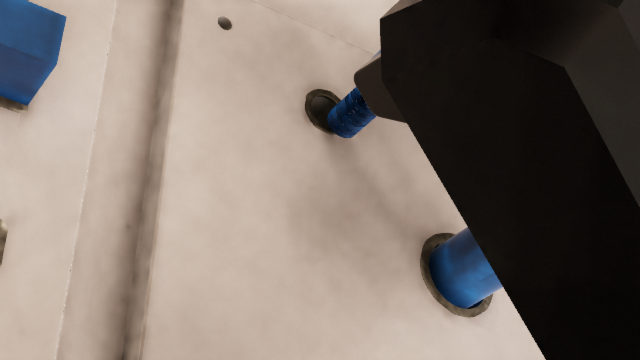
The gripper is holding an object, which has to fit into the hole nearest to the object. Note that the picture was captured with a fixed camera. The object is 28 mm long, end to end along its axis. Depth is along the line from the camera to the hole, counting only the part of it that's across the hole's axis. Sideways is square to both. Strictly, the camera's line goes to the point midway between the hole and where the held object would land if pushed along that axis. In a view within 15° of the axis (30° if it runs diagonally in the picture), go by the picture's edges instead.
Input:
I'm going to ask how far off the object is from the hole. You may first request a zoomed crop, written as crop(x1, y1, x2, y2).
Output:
crop(280, 90, 390, 200)
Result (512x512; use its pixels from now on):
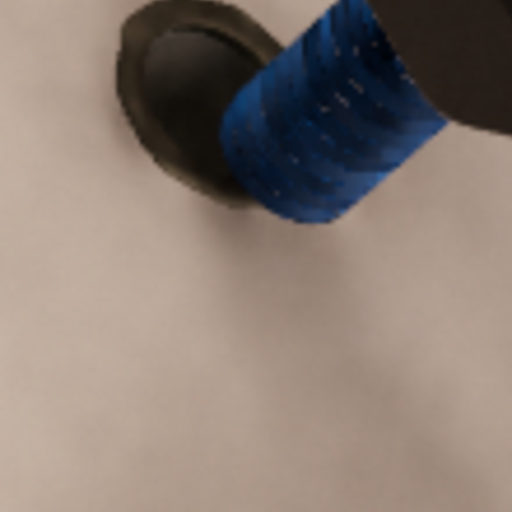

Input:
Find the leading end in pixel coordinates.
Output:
[288, 155]

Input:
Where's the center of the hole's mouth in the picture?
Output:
[218, 100]

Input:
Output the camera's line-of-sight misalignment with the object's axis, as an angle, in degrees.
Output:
48

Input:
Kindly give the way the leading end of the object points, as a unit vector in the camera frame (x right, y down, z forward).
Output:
[-0.53, 0.46, 0.71]

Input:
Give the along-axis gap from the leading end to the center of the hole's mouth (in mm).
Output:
2

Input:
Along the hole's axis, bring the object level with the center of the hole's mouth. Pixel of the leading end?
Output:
[263, 177]

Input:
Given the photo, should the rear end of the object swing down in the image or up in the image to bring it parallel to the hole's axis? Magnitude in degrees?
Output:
1° down
